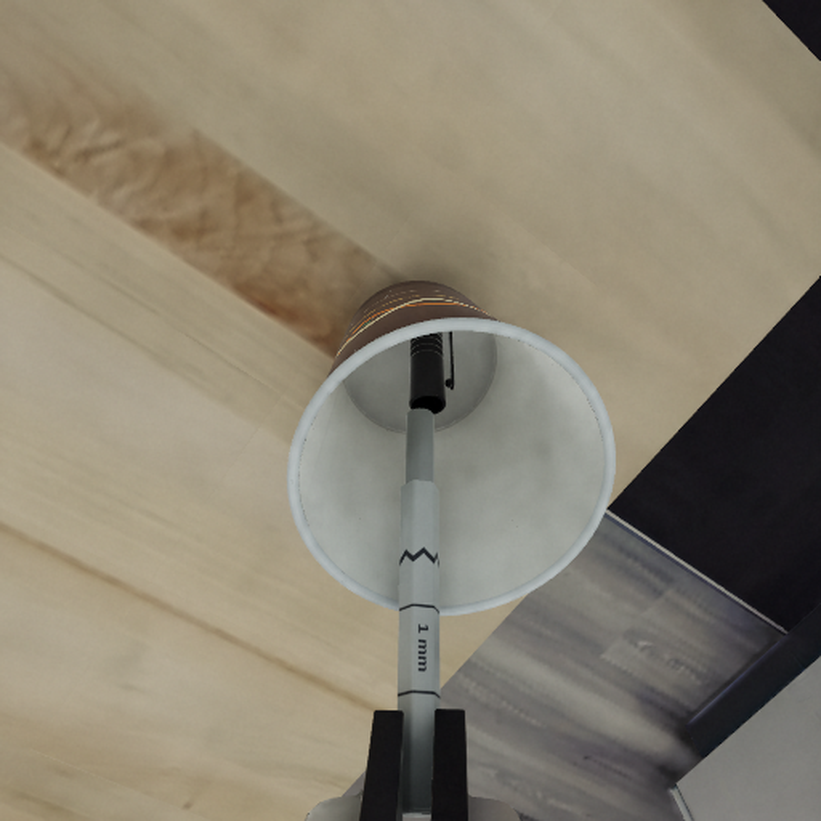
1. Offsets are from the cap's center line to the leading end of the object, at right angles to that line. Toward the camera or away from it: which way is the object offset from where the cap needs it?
Toward
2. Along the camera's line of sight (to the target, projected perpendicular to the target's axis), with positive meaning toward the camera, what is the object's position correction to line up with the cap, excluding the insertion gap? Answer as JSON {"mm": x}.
{"mm": -3}
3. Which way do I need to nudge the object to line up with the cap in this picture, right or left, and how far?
Right, 3 mm
